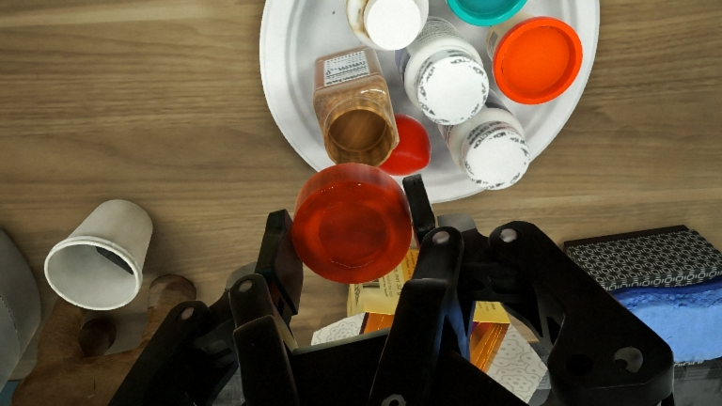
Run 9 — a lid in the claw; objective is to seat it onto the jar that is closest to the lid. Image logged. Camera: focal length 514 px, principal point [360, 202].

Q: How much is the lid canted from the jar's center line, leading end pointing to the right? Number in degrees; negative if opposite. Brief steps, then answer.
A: Leading end at [352, 214]
10 mm back along its center line: [352, 228]
If it were straight, that would be at [353, 229]
The difference has a component of 1.1 px to the left
At about 2.7 px/mm, that's 1.1 / 2.7 = 0.4 mm
Its rear end leans asin(0.4 / 10) = 2° that way, so its leading end points to the right
Answer: 2
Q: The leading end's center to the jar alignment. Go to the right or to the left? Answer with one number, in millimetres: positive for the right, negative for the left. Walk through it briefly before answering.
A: Leading end at [352, 214], jar at [359, 140]
Gap along the axis ≈ 76.7 mm
Pushed straight on, it lands at [345, 133]
Its miss has a component of 13.5 px to the left
Scale that way ≈ 1.94 px/mm
Offset = 13.5 / 1.94 = 7.0 mm
Answer: 7.0
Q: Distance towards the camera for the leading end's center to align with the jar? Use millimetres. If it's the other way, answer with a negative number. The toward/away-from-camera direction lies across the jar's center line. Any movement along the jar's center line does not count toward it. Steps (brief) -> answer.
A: Leading end at [352, 214], jar at [359, 140]
Gap along the axis ≈ 76.7 mm
Pushed straight on, it lands at [345, 133]
Its miss has a component of 9.0 px nearer to the camera
Scale that way ≈ 1.78 px/mm
Offset = 9.0 / 1.78 = 5.1 mm
Answer: -5.1
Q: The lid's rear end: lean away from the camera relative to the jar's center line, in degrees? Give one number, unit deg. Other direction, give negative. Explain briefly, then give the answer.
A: Leading end at [352, 214]
10 mm back along its center line: [352, 228]
If it were straight, that would be at [353, 229]
The difference has a component of 1.0 px nearer to the camera
At about 2.22 px/mm, that's 1.0 / 2.22 = 0.5 mm
Its rear end leans asin(0.5 / 10) = 3° that way, so its leading end points further from the camera
Answer: -3
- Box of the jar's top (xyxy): [324, 107, 394, 172]
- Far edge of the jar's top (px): [362, 172]
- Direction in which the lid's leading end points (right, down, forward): [-0.02, -0.49, 0.87]
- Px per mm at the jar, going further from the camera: 1.8
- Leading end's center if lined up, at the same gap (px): [371, 223]
